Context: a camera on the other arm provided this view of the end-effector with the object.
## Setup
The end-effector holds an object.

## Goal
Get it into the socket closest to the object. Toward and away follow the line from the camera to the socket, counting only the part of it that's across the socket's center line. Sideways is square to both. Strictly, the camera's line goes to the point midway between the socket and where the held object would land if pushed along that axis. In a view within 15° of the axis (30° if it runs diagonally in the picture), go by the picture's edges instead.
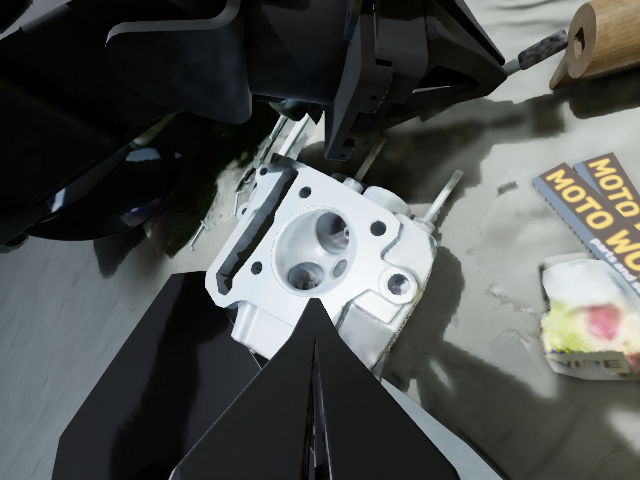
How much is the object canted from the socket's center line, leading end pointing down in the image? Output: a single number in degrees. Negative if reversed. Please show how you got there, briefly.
Leading end at (567, 36)
50 mm back along its center line: (462, 94)
If it were straight, that would be at (457, 74)
The difference has a component of 21.7 px down in the image
At about 1.75 px/mm, that's 21.7 / 1.75 = 12.4 mm
Its rear end leans asin(12.4 / 50) = 14° that way, so its leading end points up in the image
Final answer: -14
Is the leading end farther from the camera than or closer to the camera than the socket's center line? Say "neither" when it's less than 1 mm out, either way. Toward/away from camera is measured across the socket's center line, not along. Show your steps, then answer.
Leading end at (567, 36), socket at (579, 43)
Gap along the axis ≈ 5.7 mm
Pushed straight in, it lands at (582, 31)
Its miss has a component of 2.2 px closer to the camera
Scale that way ≈ 1.0 px/mm
Offset = 2.2 / 1.0 = 2.2 mm
Final answer: closer
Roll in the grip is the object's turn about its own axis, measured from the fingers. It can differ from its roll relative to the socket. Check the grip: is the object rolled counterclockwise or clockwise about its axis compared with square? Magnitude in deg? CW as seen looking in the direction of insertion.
clockwise, 14°
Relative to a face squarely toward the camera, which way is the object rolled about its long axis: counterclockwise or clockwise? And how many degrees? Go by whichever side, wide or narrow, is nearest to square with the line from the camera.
counterclockwise, 25°
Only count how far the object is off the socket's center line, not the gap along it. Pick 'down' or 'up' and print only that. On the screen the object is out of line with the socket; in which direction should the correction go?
down
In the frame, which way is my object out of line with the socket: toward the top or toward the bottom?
top
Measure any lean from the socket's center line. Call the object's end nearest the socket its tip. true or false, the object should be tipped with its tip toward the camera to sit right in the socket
false
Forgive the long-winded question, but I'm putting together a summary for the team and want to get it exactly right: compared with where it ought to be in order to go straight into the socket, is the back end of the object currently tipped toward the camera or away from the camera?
Away
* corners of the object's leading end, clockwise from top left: (564, 25), (568, 41), (569, 47), (565, 31)
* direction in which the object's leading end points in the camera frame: [0.64, -0.16, -0.75]
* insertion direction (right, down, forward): [0.89, -0.09, -0.45]
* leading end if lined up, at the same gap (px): (564, 48)
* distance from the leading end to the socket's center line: 5.3 mm
